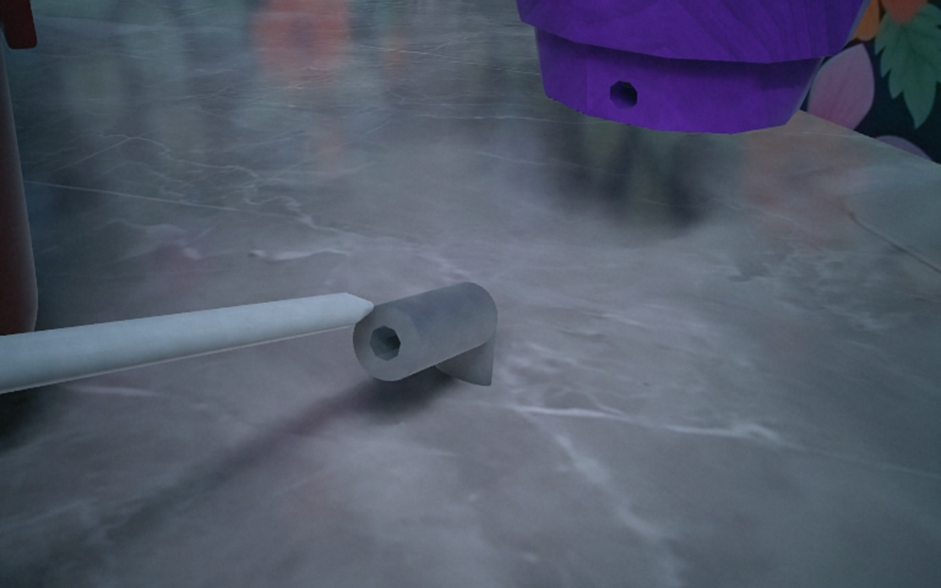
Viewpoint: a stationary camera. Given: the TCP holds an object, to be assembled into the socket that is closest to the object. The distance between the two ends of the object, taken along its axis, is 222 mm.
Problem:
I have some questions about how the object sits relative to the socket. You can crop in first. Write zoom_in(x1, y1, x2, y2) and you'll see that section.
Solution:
zoom_in(260, 210, 450, 400)
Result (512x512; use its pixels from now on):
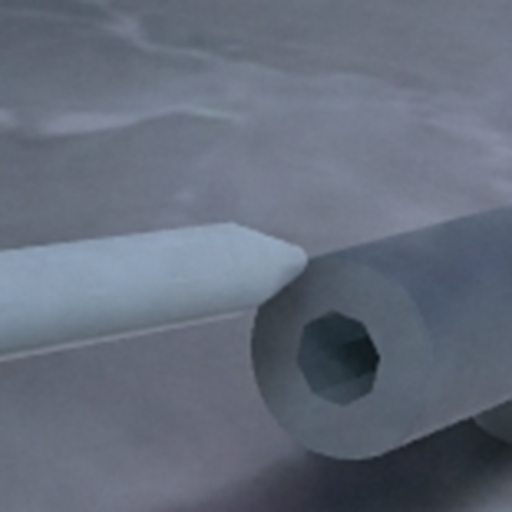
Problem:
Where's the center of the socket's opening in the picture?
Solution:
(337, 358)
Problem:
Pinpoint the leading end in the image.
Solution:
(297, 259)
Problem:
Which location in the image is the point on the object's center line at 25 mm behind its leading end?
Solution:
(84, 293)
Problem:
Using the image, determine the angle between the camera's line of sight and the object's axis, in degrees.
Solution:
32°
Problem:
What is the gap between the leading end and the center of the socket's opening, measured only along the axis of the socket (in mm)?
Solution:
2.0 mm
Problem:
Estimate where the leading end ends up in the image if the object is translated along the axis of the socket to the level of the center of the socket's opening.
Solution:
(312, 255)
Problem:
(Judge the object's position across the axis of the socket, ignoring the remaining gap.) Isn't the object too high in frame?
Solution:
Yes
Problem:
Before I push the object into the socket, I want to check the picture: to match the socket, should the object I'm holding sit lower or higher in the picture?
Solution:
lower
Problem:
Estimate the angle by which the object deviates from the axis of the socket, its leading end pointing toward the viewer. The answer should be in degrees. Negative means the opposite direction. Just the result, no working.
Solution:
-2
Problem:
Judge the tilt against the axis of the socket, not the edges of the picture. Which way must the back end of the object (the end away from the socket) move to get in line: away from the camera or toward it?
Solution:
Away from the camera
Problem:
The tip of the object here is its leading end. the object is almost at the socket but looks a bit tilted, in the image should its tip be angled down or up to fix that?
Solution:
its tip should be angled up.
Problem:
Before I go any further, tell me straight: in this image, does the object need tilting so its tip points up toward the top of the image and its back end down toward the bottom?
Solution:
Yes
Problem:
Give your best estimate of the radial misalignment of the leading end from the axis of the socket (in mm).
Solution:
7.7 mm
